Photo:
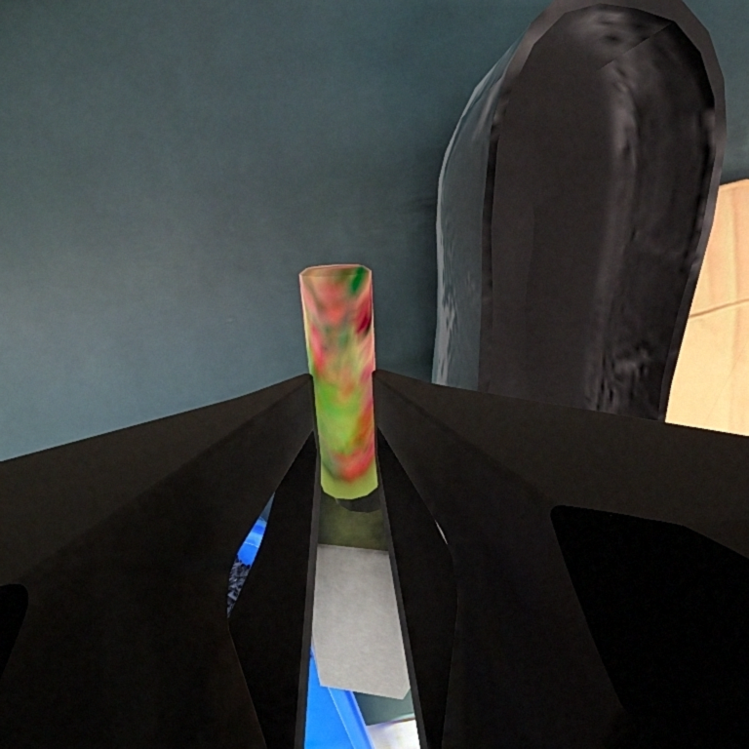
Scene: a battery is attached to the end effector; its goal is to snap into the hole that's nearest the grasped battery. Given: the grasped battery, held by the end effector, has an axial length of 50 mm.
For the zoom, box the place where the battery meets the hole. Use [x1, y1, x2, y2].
[150, 260, 500, 610]
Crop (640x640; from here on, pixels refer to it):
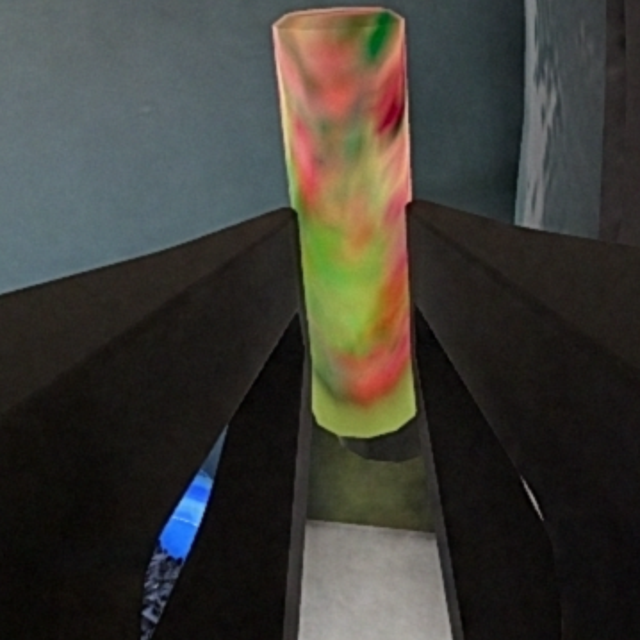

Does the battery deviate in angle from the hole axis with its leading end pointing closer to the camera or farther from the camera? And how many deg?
3° closer

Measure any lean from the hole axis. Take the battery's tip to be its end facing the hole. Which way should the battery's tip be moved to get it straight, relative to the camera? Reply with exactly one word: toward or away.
away

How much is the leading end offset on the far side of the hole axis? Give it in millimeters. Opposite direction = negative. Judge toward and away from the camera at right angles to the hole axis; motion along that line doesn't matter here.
-1.8

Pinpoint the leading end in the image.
[366, 409]

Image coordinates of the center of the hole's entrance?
[394, 418]

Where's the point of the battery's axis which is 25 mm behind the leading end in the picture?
[353, 231]

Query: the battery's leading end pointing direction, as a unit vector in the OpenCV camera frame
[0.04, 0.94, 0.35]

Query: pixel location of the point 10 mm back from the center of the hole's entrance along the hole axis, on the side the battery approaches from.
[390, 356]

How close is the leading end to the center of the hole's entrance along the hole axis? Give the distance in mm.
3.3 mm

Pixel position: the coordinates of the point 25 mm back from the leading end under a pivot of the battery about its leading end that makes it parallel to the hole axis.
[353, 235]

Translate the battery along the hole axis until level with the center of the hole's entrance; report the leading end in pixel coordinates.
[367, 429]
